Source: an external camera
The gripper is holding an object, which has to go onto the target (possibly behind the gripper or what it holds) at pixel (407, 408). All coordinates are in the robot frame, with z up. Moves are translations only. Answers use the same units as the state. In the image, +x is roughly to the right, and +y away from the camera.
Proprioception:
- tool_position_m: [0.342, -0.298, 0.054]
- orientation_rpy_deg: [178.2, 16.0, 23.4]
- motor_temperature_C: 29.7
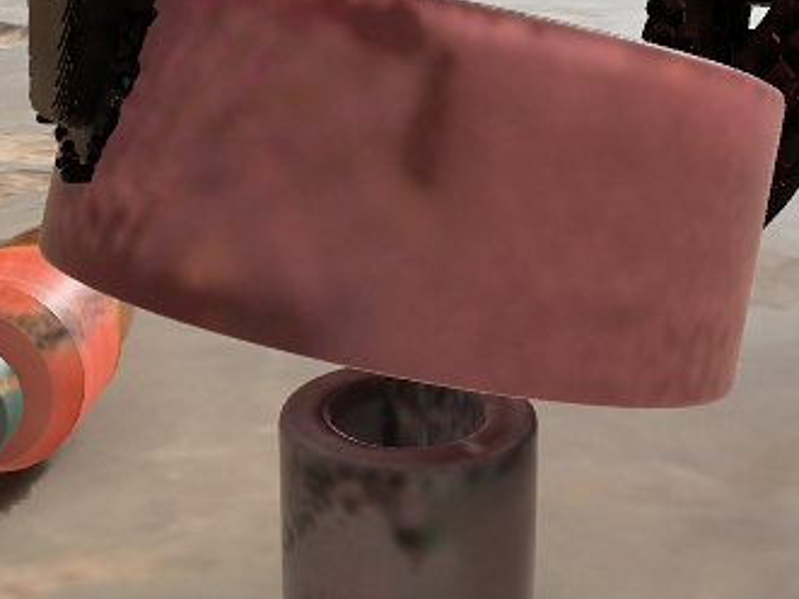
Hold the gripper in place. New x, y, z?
[0.342, -0.298, 0.054]
